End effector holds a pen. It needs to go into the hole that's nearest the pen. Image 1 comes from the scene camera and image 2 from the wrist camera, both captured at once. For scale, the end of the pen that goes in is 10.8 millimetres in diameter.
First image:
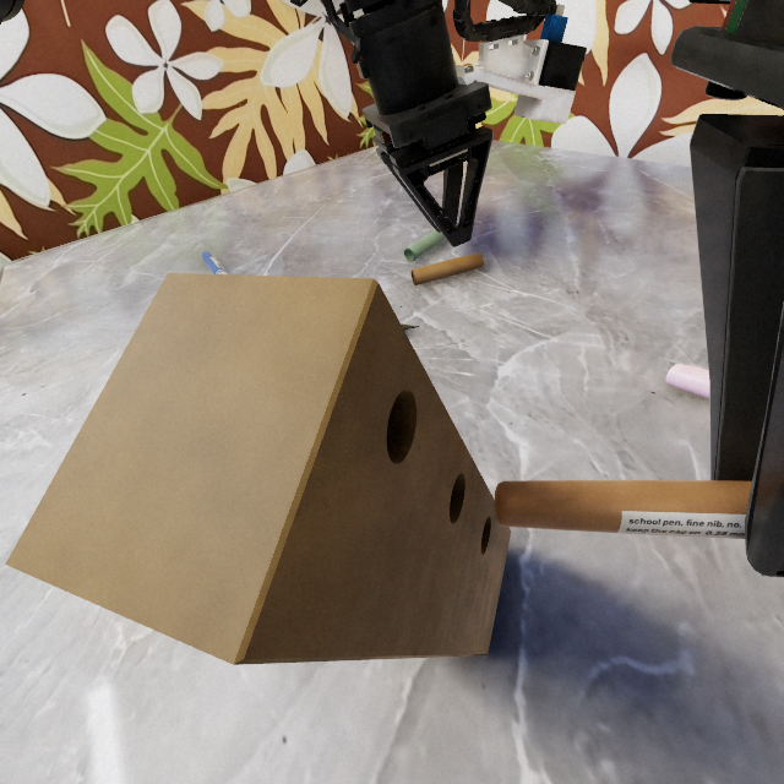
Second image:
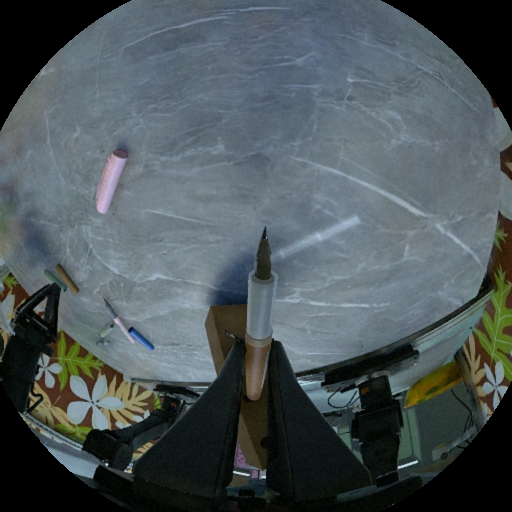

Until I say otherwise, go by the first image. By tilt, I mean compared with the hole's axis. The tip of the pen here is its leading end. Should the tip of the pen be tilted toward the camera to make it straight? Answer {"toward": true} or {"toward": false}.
{"toward": false}

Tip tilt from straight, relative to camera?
18° toward the camera.

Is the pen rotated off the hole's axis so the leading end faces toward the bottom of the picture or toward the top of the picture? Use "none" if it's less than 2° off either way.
Down

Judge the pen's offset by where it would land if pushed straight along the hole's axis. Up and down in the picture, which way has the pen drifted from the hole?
Up

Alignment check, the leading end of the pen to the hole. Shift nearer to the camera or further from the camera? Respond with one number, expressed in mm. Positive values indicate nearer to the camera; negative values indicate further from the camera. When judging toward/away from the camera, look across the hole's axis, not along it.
-0.6
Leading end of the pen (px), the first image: (496, 503)
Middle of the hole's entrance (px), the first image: (457, 498)
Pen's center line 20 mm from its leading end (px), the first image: (590, 505)
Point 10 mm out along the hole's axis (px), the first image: (502, 507)
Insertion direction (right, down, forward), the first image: [-0.91, -0.12, 0.40]
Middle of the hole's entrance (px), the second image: (250, 396)
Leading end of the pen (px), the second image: (253, 395)
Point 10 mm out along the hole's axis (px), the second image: (254, 394)
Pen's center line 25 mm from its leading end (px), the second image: (254, 382)
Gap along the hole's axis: 8.7 mm
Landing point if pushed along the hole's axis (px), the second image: (249, 397)
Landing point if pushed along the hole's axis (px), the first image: (457, 495)

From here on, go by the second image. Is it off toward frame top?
No
